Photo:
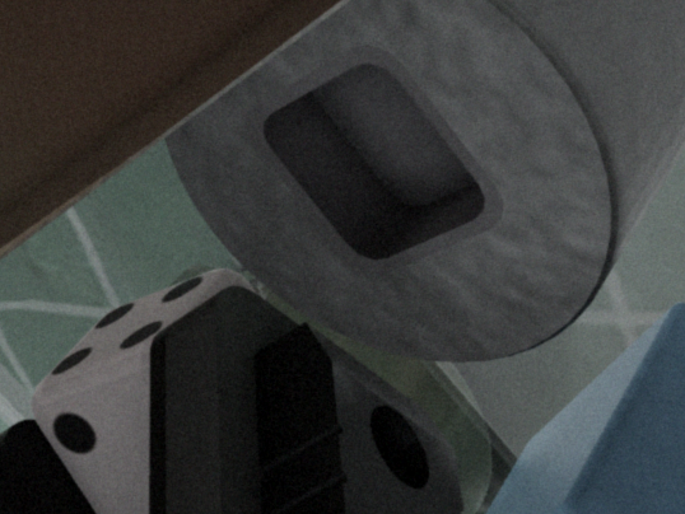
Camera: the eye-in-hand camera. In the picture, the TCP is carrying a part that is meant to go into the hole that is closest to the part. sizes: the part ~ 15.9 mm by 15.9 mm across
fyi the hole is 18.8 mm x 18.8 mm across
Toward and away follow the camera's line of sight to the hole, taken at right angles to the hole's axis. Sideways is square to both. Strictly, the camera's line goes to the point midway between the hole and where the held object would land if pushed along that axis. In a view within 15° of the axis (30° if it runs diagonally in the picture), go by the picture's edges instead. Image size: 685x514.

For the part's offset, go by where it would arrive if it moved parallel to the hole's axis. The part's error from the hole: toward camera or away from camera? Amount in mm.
Toward camera, 2 mm.
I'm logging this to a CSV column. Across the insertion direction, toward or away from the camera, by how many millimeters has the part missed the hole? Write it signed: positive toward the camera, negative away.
2
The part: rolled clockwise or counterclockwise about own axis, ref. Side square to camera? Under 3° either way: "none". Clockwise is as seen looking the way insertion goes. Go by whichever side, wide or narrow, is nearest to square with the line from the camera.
clockwise
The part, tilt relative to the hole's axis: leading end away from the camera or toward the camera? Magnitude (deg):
13° away
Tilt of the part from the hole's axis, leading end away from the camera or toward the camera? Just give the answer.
away
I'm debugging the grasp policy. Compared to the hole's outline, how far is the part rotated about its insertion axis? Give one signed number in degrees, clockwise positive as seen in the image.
7°
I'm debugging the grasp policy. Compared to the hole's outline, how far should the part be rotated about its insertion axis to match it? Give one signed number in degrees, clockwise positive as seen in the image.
-7°
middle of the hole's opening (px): [371, 166]
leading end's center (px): [218, 356]
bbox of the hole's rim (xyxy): [251, 52, 497, 267]
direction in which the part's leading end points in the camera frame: [0.38, -0.49, 0.79]
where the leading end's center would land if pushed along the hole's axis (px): [380, 155]
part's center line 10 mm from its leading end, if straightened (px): [155, 434]
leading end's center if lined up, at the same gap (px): [209, 367]
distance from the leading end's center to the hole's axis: 2 mm
